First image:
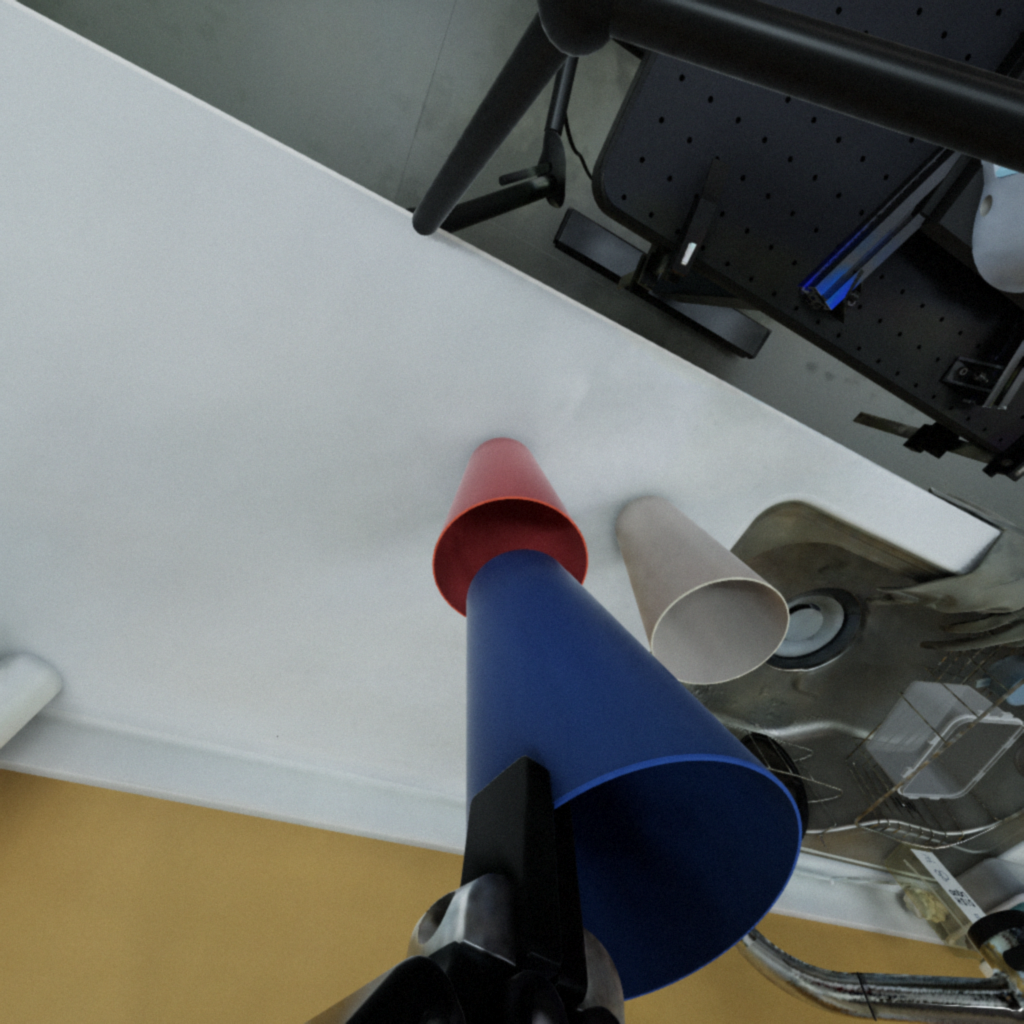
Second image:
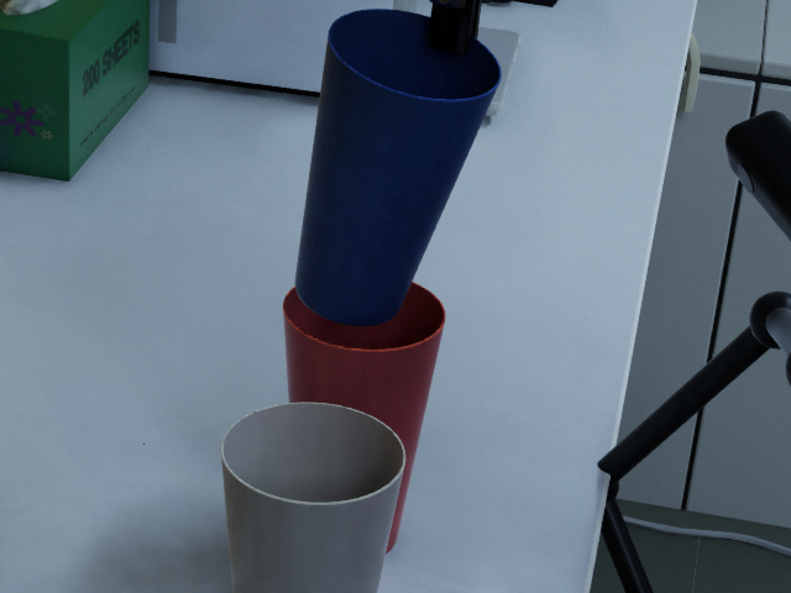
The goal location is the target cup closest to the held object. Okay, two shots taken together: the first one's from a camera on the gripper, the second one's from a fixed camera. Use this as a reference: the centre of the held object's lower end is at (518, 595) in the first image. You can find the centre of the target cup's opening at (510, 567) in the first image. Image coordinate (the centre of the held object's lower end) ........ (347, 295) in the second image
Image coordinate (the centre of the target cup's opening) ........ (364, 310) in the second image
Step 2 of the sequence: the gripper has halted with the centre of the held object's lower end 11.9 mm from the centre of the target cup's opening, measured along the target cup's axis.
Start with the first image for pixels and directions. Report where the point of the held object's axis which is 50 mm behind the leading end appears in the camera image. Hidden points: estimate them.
(540, 648)
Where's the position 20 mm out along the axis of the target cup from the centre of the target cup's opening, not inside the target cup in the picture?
(512, 588)
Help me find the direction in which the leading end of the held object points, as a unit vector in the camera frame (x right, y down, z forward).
[-0.19, -0.32, 0.93]
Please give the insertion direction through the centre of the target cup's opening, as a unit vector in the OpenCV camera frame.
[-0.05, -0.46, 0.89]
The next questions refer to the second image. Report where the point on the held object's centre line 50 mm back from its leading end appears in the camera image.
(368, 221)
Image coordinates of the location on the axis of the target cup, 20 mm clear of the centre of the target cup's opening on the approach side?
(366, 278)
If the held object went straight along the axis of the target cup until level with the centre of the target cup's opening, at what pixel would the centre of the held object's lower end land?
(345, 314)
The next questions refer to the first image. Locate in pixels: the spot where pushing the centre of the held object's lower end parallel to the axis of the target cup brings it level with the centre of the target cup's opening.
(517, 583)
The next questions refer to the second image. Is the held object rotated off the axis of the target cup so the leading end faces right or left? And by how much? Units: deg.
left, 10 deg
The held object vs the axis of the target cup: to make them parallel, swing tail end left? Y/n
yes
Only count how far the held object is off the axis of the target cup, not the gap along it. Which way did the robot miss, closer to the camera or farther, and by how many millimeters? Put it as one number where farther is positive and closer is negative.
-6.7 mm
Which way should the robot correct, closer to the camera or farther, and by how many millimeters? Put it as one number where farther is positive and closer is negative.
+6.7 mm
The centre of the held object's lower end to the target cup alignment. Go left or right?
right
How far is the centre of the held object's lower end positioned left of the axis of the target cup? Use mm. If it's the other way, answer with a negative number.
+10.2
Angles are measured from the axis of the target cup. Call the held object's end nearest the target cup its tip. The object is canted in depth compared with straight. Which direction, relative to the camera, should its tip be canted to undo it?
Toward the camera
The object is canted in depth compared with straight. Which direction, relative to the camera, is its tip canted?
Away from the camera
